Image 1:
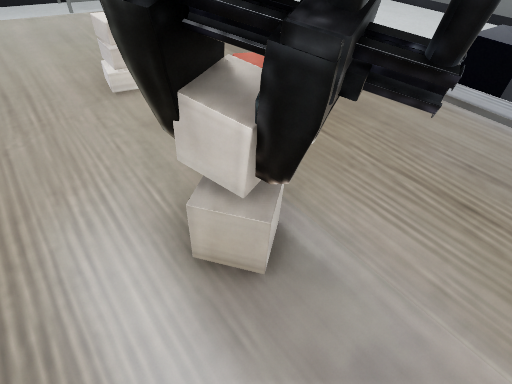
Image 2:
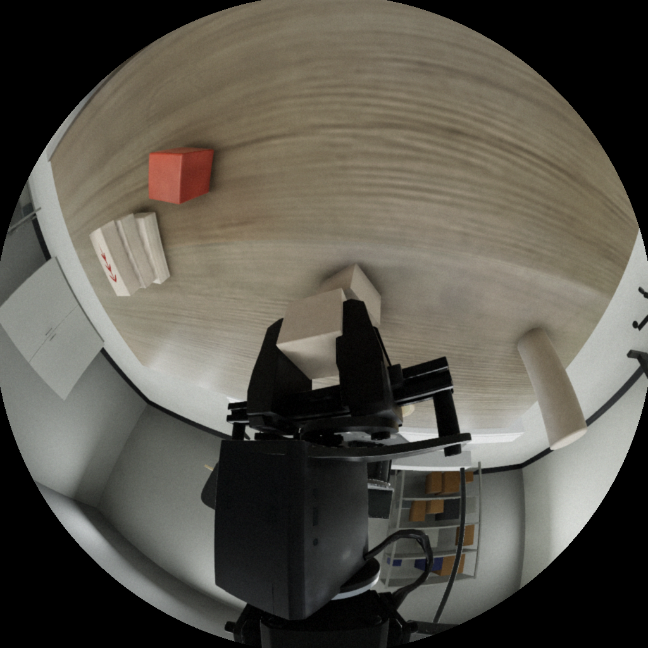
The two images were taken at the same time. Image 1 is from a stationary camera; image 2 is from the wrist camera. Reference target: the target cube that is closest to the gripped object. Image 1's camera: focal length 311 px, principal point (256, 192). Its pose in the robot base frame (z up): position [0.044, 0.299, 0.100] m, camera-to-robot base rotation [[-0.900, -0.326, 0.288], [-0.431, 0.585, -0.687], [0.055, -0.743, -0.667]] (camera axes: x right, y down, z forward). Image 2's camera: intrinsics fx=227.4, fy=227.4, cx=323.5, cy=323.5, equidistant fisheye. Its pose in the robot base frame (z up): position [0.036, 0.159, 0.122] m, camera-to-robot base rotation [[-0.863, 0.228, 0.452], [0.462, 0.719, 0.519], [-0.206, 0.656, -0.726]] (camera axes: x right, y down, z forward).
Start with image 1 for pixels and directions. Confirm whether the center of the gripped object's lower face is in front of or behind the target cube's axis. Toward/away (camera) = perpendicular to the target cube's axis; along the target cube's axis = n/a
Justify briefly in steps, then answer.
Image 1: leading end at (233, 156), target cube at (239, 185)
Image 2: leading end at (324, 315), target cube at (344, 317)
Let g be the gap along the axis, d the offset away from image 1's camera, and s the offset to the right in image 1
s ≈ -2.4 mm
In image 1 it looks 10.4 mm out along the axis: 0.76 g + 0.65 d + 0.01 s = 10.4
In image 2 it looks 1.1 mm out along the axis: 0.65 g - 0.36 d - 0.67 s = 1.1
Solving: g = 4.9 mm, d = 10.3 mm
Answer: behind
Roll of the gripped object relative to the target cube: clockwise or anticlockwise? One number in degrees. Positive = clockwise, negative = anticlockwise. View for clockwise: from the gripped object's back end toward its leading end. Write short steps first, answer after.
Across its leading end, its midline runs from (202, 140) to (266, 174)
Matched to the target cube, that would run from (196, 147) to (271, 166)
So it's rolled about 19° clockwise
Answer: 19
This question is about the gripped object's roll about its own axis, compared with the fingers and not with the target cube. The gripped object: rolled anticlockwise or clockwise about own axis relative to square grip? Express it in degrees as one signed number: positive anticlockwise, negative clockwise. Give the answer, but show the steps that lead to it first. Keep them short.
Across its leading end, its midline runs from (202, 140) to (266, 174)
Square in the fingers, that would run from (200, 142) to (268, 171)
So it's rolled about 7° clockwise
Answer: -7
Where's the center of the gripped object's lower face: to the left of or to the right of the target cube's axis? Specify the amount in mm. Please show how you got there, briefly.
Leading end at (233, 156), target cube at (239, 185)
Gap along the axis ≈ 4.9 mm
Pushed straight on, it lands at (233, 167)
Its miss has a component of 6.6 px to the left
Scale that way ≈ 2.76 px/mm
Offset = 6.6 / 2.76 = 2.4 mm
Answer: left, 2.4 mm
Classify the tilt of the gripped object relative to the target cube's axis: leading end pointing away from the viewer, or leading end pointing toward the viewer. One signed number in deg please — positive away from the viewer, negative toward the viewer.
7
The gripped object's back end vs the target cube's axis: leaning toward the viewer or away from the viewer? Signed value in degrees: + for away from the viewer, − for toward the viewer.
-7
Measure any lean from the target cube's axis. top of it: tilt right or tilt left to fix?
left
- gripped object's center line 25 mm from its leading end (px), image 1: (238, 96)
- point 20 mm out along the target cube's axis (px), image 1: (241, 136)
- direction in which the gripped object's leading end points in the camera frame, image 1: [-0.11, 0.65, 0.75]
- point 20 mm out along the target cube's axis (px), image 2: (338, 344)
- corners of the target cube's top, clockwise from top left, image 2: (307, 310), (350, 286), (380, 325), (339, 343)
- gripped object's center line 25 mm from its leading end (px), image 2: (320, 353)
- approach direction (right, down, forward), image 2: [0.21, -0.66, 0.73]
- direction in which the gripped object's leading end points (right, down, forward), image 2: [0.07, -0.69, 0.72]
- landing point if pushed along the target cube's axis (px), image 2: (326, 310)
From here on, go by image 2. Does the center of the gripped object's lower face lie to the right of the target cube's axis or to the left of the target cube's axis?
left
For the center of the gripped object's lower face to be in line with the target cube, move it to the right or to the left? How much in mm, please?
right, 10.4 mm
